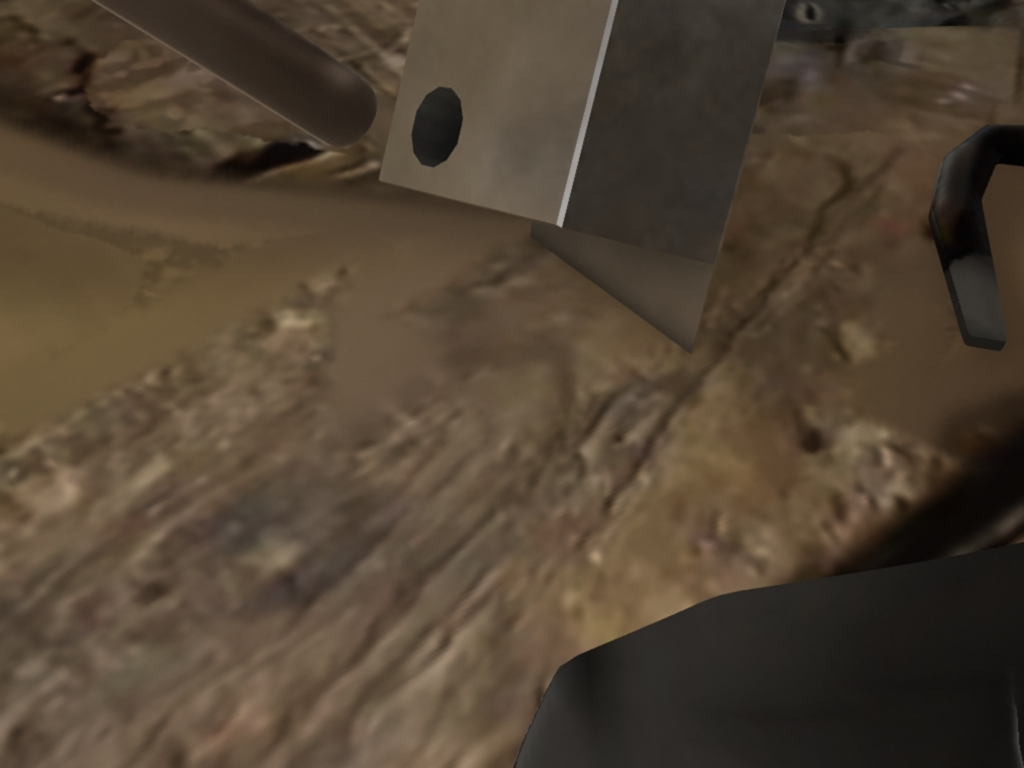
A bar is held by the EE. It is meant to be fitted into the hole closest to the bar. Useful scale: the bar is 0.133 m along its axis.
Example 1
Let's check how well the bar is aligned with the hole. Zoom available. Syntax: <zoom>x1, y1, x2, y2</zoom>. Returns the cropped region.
<zoom>110, 0, 580, 470</zoom>
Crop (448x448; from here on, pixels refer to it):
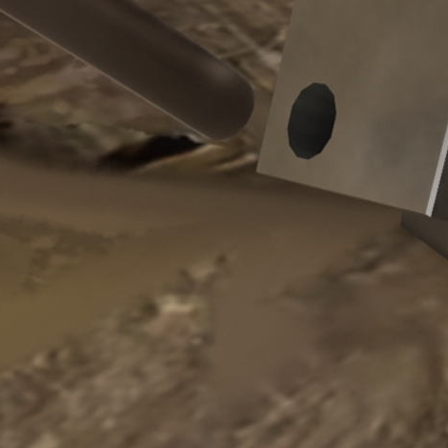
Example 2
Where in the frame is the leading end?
(243, 117)
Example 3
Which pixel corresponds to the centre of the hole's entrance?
(311, 121)
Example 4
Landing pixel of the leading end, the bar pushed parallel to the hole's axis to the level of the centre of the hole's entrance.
(312, 137)
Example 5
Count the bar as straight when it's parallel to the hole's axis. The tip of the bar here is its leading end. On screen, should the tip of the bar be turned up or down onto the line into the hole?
up
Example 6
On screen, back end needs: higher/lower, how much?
Lower, 14°
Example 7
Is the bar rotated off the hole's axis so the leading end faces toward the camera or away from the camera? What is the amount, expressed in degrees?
5° toward
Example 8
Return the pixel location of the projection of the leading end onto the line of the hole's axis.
(242, 100)
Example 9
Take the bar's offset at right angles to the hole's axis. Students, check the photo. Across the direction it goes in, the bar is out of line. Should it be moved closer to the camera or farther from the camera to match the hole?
Farther
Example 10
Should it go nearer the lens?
No
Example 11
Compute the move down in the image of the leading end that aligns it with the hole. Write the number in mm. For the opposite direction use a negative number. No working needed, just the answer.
-2.8
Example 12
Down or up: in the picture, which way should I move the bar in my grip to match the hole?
up
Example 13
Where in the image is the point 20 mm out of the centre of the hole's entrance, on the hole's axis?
(222, 94)
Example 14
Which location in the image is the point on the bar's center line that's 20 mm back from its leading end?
(148, 59)
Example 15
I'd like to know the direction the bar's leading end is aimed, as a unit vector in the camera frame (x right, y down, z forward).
[0.68, 0.33, 0.66]
